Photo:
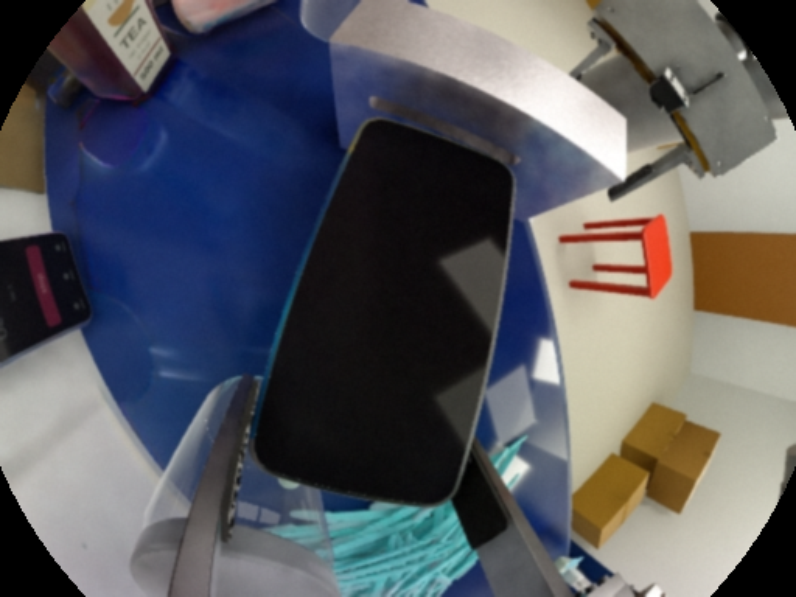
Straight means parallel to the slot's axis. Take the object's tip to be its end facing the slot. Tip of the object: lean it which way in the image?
Right

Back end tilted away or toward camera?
toward
